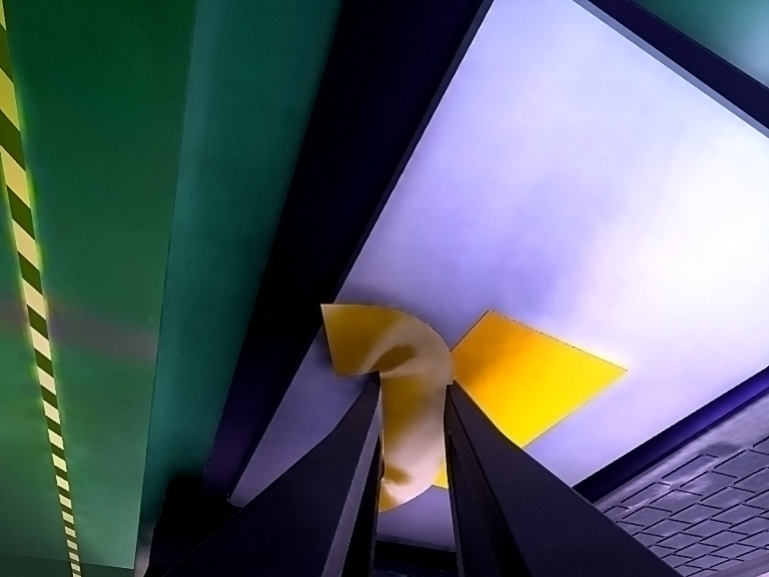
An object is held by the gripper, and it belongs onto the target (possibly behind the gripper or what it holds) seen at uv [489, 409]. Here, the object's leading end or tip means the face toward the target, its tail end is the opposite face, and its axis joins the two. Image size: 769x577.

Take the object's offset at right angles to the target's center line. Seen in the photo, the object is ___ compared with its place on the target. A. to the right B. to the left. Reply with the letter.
B
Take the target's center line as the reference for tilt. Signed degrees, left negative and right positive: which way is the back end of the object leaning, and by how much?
+6°
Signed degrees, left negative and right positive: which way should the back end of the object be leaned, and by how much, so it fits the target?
-6°
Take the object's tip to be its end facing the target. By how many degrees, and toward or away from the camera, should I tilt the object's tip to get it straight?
2 degrees, away from the camera.
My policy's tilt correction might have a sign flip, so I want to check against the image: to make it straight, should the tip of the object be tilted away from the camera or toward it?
The tip should be tilted away from the camera.
